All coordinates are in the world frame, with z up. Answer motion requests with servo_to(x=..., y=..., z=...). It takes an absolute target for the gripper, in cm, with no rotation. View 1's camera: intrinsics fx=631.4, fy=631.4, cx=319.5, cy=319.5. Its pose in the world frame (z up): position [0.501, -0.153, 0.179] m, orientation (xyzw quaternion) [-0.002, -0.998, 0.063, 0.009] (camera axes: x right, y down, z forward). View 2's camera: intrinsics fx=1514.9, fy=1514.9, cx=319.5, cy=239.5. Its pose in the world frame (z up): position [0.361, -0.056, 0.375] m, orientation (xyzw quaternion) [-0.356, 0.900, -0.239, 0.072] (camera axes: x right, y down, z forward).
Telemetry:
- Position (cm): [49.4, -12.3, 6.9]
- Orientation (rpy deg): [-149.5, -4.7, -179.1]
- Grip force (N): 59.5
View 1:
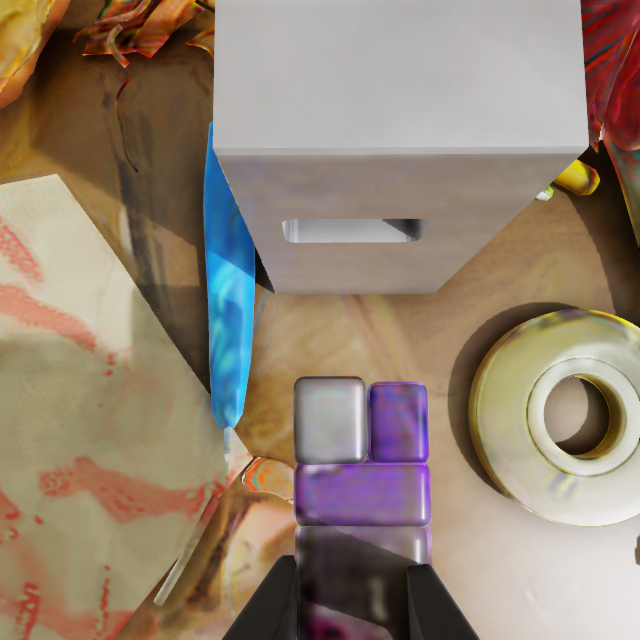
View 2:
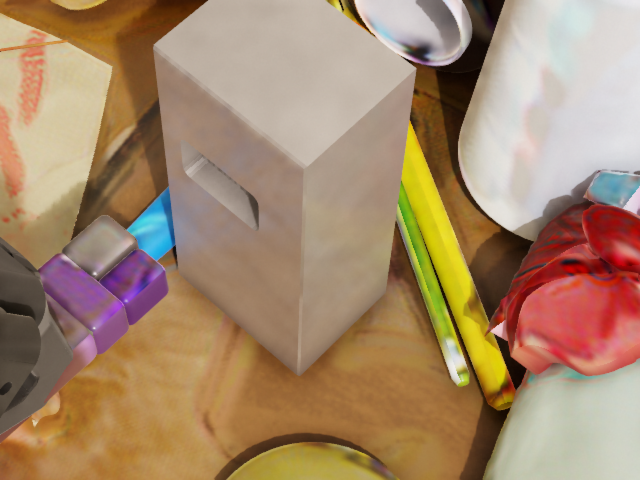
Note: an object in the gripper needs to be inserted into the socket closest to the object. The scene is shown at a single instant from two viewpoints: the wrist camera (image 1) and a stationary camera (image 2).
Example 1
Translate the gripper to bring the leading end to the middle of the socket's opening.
servo_to(x=49.4, y=-14.9, z=6.6)
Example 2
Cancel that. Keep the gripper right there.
servo_to(x=49.4, y=-12.3, z=6.9)
